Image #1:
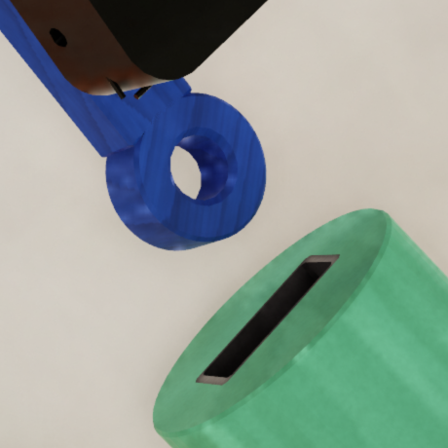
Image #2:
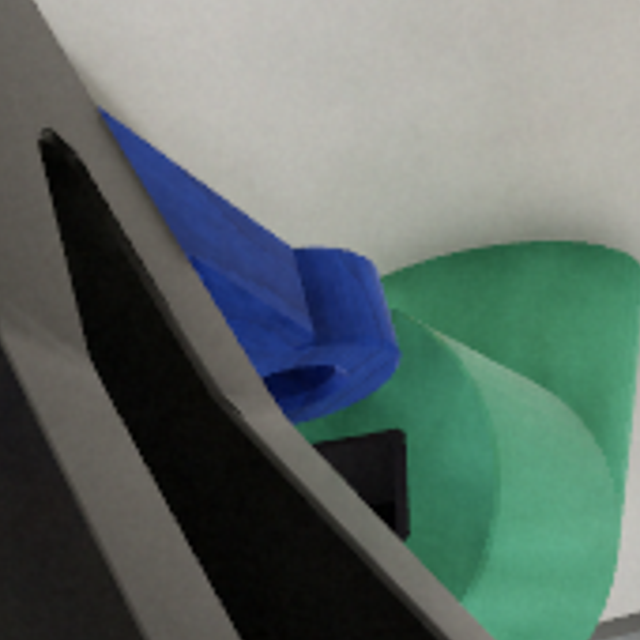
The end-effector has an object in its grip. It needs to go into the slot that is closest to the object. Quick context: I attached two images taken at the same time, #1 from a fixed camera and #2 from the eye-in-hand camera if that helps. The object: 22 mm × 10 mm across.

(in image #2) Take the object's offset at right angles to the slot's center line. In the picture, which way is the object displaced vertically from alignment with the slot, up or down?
Up
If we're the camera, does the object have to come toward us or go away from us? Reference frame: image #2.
away from us
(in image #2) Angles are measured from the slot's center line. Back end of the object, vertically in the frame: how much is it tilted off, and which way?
2°, up
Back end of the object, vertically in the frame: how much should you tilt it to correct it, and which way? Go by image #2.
2°, down
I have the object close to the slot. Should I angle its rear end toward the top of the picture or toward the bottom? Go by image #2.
Bottom
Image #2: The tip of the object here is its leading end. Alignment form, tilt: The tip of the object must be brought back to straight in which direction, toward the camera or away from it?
The tip must be brought back 5° toward the camera.
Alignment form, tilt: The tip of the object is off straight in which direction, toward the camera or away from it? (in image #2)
The tip is off straight by 5° away from the camera.
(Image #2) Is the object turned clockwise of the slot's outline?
No.
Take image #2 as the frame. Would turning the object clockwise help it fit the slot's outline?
Yes.
